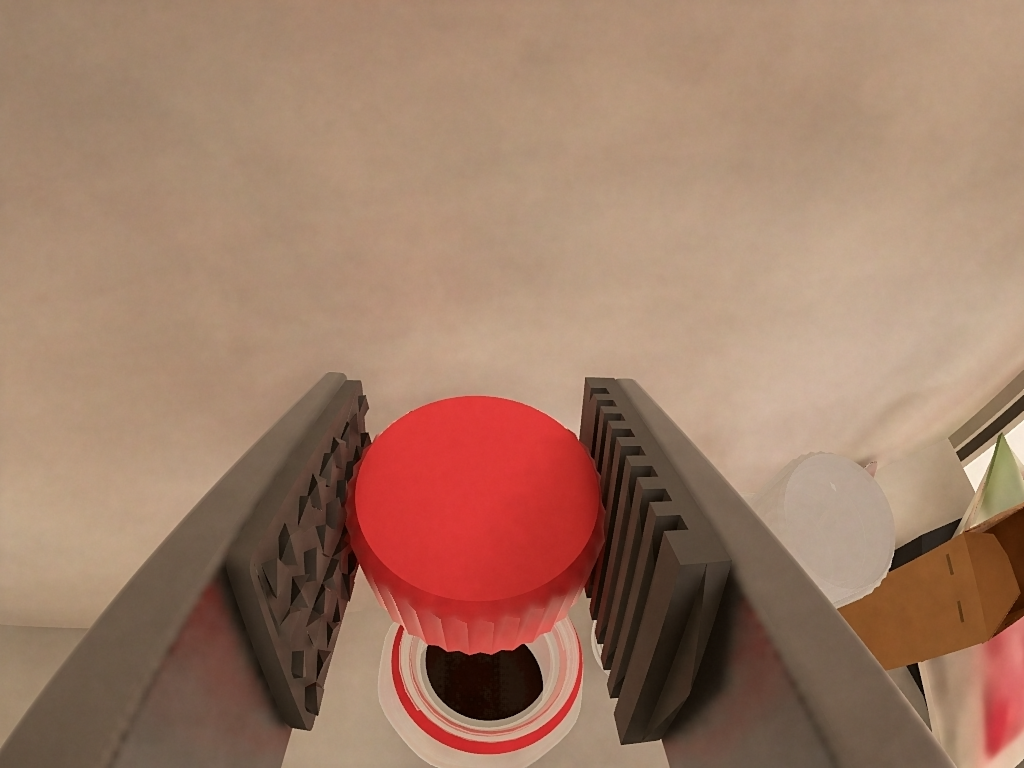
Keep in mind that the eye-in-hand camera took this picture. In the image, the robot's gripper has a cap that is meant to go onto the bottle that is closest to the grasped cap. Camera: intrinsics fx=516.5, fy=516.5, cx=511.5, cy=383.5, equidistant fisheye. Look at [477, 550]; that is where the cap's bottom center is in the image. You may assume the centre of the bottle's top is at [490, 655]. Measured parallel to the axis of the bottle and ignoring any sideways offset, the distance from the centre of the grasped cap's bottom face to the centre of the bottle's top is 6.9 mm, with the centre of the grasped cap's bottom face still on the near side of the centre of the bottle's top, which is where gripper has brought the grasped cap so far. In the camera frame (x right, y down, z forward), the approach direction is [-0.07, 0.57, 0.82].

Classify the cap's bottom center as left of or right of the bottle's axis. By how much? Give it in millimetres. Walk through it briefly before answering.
Bottom at [477, 550], bottle at [490, 655]
Gap along the axis ≈ 6.9 mm
Pushed straight on, it lands at [476, 563]
Its miss has a component of 15.8 px left
Scale that way ≈ 6.98 px/mm
Offset = 15.8 / 6.98 = 2.3 mm
Answer: left, 2.3 mm
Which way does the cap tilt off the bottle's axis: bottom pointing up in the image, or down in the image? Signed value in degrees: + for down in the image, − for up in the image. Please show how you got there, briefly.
Bottom at [477, 550]
10 mm back along its center line: [476, 514]
If it were straight, that would be at [478, 526]
The difference has a component of 12.5 px up in the image
At about 7.82 px/mm, that's 12.5 / 7.82 = 1.6 mm
Its back end leans asin(1.6 / 10) = 9° that way, so its bottom points down in the image
Answer: +9
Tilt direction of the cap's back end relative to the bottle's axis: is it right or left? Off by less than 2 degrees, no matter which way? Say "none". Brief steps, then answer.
Bottom at [477, 550]
10 mm back along its center line: [476, 514]
If it were straight, that would be at [478, 526]
The difference has a component of 1.4 px left
At about 8.41 px/mm, that's 1.4 / 8.41 = 0.2 mm
Its back end leans asin(0.2 / 10) = 1° that way, so its bottom points right
Answer: none
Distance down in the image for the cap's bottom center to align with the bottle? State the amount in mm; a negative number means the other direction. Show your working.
Bottom at [477, 550], bottle at [490, 655]
Gap along the axis ≈ 6.9 mm
Pushed straight on, it lands at [476, 563]
Its miss has a component of 91.6 px up in the image
Scale that way ≈ 6.66 px/mm
Offset = 91.6 / 6.66 = 13.8 mm
Answer: +13.8
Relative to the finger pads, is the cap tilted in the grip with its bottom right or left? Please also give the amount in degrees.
0 degrees
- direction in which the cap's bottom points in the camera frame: [-0.06, 0.70, 0.71]
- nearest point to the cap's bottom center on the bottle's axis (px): [492, 650]
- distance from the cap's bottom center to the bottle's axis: 13.9 mm
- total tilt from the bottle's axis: 9 degrees
